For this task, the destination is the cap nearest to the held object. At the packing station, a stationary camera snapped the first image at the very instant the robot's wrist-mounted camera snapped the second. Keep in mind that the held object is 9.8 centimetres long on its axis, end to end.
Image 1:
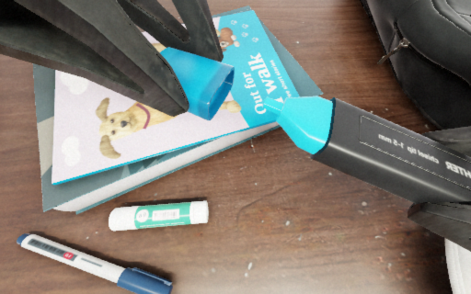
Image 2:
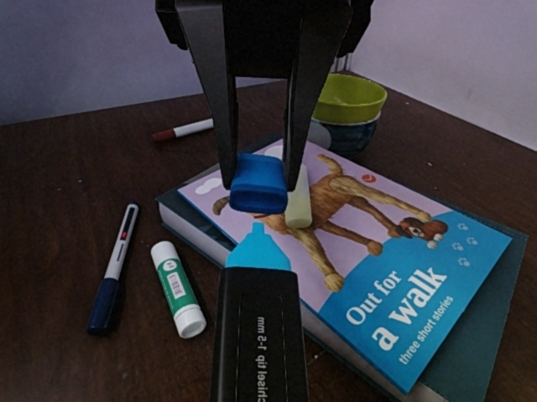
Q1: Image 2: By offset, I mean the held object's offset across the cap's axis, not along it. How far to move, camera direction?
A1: 4 mm away from the camera.

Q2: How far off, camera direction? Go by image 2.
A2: 4 mm too close to the camera.

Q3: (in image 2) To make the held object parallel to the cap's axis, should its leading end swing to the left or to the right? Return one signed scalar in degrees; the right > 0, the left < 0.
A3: 0

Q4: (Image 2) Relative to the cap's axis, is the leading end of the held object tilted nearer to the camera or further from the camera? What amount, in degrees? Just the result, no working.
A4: nearer, 6°

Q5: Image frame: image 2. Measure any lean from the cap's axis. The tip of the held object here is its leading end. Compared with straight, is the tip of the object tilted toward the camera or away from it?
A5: The tip is tilted 6° toward the camera.
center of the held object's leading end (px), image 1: (262, 101)
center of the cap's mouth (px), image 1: (222, 93)
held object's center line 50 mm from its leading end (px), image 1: (381, 152)
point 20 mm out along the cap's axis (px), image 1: (266, 109)
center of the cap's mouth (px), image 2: (258, 202)
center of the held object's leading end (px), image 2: (258, 222)
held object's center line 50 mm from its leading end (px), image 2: (258, 352)
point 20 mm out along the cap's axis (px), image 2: (258, 234)
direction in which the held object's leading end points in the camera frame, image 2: [-0.03, -0.72, 0.69]
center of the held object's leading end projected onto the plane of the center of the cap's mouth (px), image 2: (258, 195)
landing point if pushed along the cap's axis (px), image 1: (221, 86)
